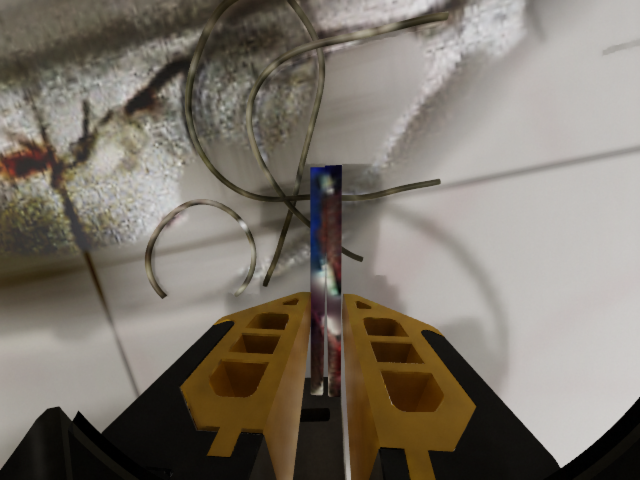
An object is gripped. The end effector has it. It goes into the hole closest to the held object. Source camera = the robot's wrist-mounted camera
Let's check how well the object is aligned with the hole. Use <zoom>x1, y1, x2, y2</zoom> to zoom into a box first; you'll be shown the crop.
<zoom>260, 280, 410, 430</zoom>
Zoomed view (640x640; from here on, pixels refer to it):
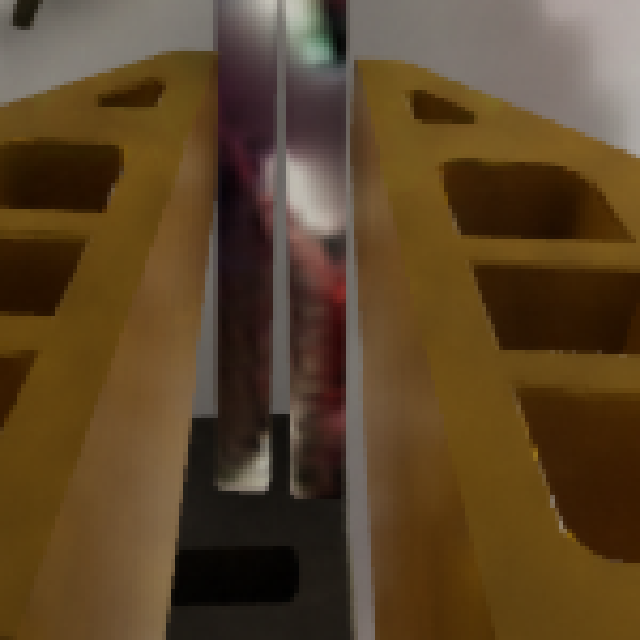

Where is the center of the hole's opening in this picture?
(217,575)

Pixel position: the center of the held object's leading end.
(280,486)

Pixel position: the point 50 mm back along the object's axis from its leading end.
(280,98)

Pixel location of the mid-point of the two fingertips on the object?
(281,94)

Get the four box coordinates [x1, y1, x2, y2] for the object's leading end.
[215, 471, 345, 500]

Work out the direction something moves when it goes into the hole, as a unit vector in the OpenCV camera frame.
[0.08, 0.98, 0.15]

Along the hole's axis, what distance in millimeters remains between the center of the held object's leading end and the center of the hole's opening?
11 mm

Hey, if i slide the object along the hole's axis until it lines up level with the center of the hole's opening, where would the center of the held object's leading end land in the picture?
(287,572)

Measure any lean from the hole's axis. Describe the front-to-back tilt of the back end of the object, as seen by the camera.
Leaning toward the camera

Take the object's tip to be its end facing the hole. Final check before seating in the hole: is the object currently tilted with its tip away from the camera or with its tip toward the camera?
It is tilted with its tip 8° away from the camera.

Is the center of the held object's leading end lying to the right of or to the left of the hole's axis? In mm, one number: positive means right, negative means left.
+8

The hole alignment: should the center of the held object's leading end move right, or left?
left

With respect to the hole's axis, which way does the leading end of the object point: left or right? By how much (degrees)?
left, 3°

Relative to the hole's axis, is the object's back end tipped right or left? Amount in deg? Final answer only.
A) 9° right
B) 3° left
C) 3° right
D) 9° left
C

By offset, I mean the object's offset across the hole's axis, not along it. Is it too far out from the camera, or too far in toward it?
Too far in toward the camera, 1 mm.
